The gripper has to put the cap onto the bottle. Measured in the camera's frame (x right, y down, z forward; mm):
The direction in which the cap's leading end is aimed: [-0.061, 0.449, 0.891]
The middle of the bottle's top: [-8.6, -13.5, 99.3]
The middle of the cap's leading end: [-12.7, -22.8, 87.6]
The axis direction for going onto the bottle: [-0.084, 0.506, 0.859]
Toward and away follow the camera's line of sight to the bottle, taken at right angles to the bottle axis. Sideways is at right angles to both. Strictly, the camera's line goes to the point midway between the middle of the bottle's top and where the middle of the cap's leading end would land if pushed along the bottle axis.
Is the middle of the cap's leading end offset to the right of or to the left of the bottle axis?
left
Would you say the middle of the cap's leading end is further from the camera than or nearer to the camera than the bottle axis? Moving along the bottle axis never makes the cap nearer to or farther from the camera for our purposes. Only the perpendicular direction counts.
further
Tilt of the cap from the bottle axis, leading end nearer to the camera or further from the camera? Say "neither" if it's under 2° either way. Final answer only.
further
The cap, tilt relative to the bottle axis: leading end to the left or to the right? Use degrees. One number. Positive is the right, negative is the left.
1.6
